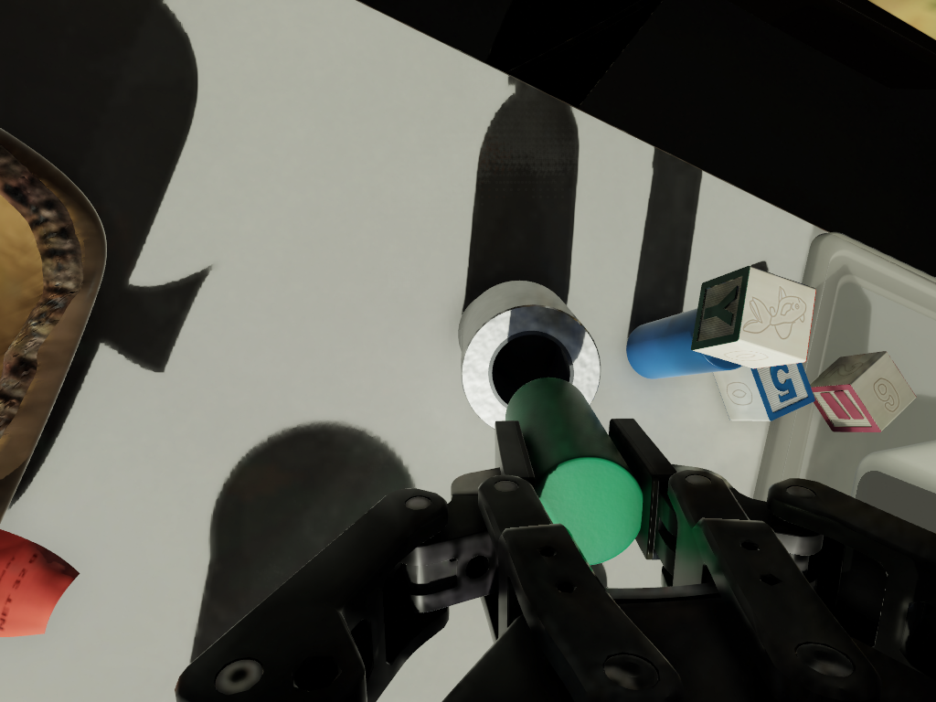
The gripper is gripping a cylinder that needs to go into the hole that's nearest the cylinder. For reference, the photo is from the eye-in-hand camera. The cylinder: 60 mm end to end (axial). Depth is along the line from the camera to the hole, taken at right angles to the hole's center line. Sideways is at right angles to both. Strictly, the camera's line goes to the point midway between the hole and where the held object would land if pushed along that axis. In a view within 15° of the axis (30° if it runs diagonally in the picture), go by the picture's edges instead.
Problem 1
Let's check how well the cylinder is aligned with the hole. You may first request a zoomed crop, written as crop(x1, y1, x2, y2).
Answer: crop(370, 260, 650, 540)
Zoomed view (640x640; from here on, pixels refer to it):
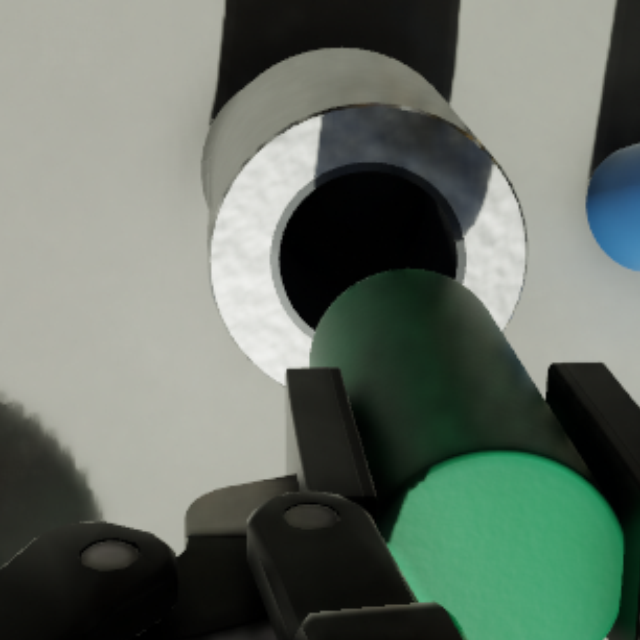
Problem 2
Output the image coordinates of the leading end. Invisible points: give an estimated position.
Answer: (405, 362)
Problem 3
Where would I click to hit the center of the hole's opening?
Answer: (368, 261)
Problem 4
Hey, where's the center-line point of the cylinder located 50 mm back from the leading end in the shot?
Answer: (471, 522)
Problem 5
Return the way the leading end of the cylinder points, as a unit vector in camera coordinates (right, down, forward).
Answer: [-0.02, -0.25, 0.97]
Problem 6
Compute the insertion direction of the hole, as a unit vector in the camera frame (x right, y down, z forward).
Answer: [-0.01, -0.27, 0.96]
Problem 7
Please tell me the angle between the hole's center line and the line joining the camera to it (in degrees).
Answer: 19 deg
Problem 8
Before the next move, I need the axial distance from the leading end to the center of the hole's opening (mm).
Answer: 27.4 mm
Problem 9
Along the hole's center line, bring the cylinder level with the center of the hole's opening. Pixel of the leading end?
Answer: (383, 300)
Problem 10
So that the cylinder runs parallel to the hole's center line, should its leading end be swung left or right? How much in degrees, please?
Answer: Right, 1 deg
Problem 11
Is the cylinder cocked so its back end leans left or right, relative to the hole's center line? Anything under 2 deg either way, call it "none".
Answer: none
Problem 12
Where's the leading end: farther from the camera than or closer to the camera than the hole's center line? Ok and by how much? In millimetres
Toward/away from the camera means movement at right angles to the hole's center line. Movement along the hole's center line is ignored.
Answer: Farther, 7.4 mm
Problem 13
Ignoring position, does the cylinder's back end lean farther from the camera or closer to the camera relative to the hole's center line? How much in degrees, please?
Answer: Closer, 1 deg
